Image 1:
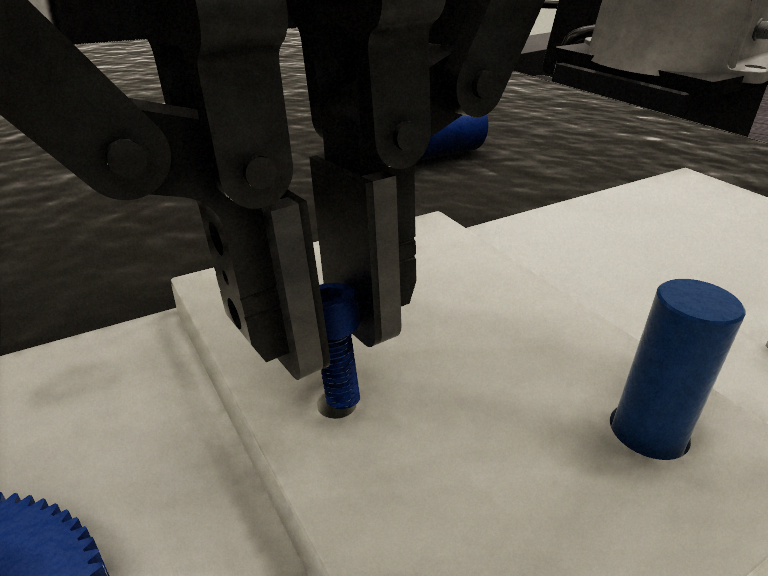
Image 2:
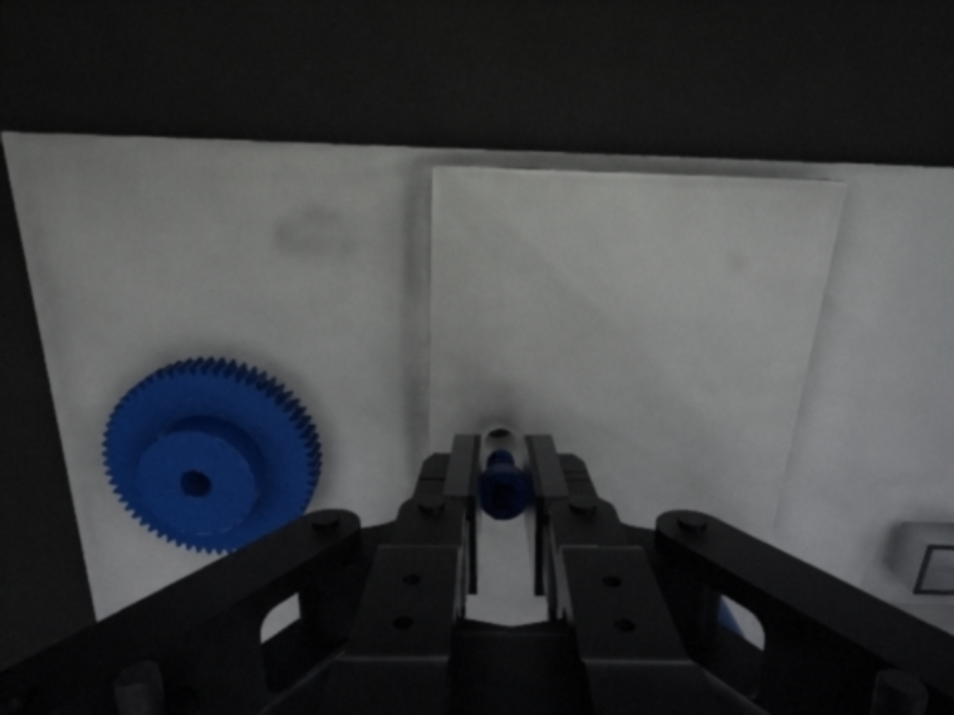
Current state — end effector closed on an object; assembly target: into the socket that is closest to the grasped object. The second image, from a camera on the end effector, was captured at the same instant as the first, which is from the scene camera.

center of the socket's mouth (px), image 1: [336, 403]
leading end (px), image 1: [343, 399]
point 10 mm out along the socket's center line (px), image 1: [335, 371]
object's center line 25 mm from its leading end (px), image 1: [327, 300]
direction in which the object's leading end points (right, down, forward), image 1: [0.10, 0.91, 0.41]
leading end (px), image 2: [500, 463]
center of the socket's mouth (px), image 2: [500, 444]
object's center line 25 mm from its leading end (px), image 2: [503, 494]
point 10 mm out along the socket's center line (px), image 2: [502, 461]
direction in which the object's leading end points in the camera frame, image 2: [0.01, -0.14, 0.99]
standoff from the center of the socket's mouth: 4.3 mm
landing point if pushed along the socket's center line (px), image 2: [499, 455]
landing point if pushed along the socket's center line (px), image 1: [343, 413]
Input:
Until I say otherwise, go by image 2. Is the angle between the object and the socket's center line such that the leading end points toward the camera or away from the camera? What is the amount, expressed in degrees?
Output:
away, 11°
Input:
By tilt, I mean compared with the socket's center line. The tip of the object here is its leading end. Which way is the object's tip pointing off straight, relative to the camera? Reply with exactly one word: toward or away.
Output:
away
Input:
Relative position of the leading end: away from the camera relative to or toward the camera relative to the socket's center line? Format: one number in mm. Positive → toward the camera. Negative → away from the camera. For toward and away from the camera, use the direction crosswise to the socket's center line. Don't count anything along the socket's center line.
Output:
-3.6
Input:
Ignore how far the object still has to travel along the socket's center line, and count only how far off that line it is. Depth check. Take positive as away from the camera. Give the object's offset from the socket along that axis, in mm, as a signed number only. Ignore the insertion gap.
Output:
+3.6
